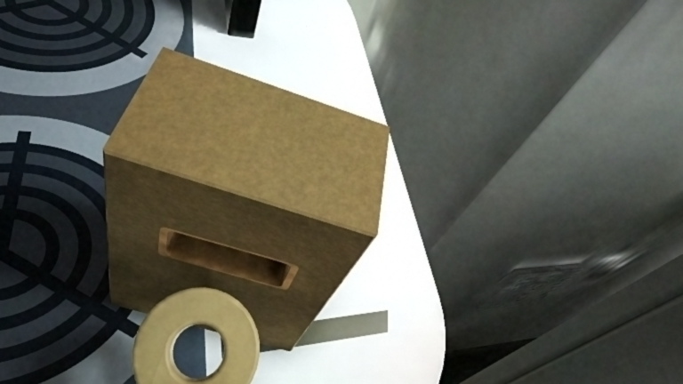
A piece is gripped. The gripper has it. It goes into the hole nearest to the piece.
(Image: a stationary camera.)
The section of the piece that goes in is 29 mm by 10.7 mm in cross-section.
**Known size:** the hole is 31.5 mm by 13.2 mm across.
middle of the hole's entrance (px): [227, 260]
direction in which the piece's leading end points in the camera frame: [0.24, -0.93, 0.29]
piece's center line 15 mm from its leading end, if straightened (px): [197, 347]
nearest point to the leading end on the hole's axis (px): [218, 288]
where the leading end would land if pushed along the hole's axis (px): [225, 262]

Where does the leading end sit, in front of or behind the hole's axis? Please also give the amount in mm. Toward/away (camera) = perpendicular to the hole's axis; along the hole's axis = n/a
behind, 1.5 mm

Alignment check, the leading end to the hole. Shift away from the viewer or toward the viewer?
toward

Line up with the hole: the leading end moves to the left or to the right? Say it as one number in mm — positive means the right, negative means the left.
+0.4

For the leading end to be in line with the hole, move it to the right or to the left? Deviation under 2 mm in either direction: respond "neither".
neither

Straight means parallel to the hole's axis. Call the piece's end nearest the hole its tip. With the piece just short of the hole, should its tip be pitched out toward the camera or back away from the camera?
Back away from the camera

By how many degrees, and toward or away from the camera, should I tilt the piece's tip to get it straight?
22 degrees, away from the camera.
